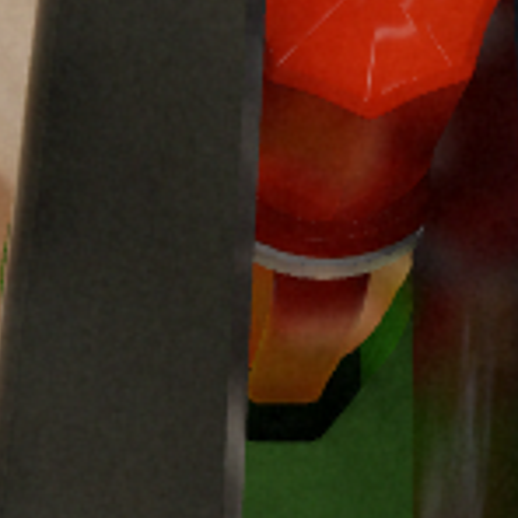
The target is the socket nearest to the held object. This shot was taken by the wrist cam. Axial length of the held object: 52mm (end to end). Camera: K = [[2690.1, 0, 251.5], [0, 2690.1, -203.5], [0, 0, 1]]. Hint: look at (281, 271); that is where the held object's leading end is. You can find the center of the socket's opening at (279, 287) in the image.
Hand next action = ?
It's lined up and straight, so slide it straight in.
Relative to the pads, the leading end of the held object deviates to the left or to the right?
Right
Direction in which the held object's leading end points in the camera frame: [-0.04, 0.33, 0.94]
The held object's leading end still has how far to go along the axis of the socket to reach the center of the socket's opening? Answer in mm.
Can't tell exactly from nearly end-on: about 0 to 5 mm. A look from the side would help.
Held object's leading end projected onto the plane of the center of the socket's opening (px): (278, 283)
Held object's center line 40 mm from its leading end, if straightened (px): (349, 52)
